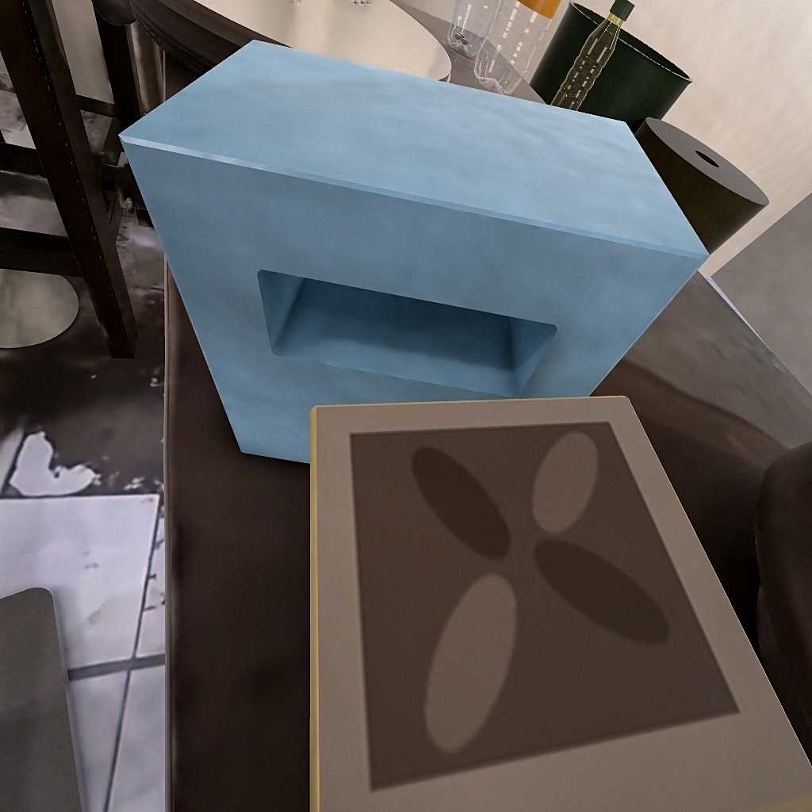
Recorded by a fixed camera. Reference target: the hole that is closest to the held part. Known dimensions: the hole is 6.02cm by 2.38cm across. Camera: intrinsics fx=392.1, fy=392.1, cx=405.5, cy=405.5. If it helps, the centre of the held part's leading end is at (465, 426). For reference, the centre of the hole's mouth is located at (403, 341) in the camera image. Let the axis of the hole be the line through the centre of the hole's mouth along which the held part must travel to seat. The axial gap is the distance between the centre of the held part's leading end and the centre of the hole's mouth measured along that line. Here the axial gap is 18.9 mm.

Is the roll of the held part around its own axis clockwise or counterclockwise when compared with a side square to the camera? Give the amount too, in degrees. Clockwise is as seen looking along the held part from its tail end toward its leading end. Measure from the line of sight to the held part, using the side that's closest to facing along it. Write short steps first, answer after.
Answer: Across its leading end, its midline runs from (313, 433) to (598, 420)
Square to the camera, that would run from (326, 457) to (619, 392)
So it's rolled about 21° clockwise
So: Clockwise, 21 degrees
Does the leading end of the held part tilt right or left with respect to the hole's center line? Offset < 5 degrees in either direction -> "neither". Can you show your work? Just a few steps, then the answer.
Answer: Leading end at (465, 426)
50 mm back along its center line: (545, 770)
If it were straight, that would be at (459, 780)
The difference has a component of 95.3 px right
At about 8.36 px/mm, that's 95.3 / 8.36 = 11.4 mm
Its tail end leans asin(11.4 / 50) = 13° that way, so its leading end points left
So: Left
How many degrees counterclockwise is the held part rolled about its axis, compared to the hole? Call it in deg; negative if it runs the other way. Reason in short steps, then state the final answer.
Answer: Across its leading end, its midline runs from (313, 433) to (598, 420)
Matched to the hole, that would run from (313, 433) to (597, 421)
So it's rolled about 0°
So: 0
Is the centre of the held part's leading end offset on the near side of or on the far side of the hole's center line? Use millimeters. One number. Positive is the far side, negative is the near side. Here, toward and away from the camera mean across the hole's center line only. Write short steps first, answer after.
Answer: Leading end at (465, 426), hole at (403, 341)
Gap along the axis ≈ 18.9 mm
Pushed straight in, it lands at (466, 356)
Its miss has a component of 9.9 px to the far side
Scale that way ≈ 3.27 px/mm
Offset = 9.9 / 3.27 = 3.0 mm
So: +3.0
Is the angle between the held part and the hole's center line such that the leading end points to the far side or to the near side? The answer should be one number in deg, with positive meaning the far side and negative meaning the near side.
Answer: -6
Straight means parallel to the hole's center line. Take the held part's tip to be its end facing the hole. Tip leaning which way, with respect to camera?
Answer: Toward the camera.
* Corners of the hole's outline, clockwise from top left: (256, 268), (561, 326), (516, 398), (271, 354)
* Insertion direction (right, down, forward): [0.10, -0.79, 0.60]
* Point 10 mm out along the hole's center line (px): (398, 376)
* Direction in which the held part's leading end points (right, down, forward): [-0.13, -0.85, 0.52]
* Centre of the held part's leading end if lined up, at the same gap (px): (392, 411)
